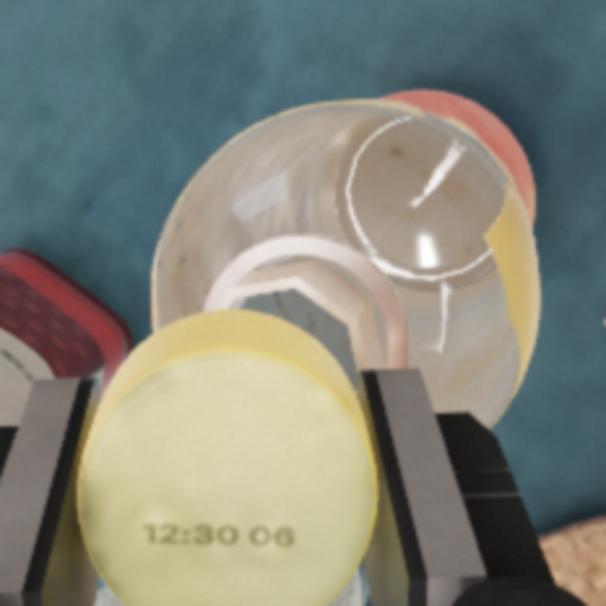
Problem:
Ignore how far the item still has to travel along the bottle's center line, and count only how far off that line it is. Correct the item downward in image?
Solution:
No
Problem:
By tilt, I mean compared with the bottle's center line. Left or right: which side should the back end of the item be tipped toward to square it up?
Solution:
Left
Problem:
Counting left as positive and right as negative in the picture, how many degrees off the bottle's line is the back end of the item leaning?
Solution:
-14°
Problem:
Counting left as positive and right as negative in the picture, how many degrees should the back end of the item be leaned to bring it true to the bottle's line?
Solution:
14°
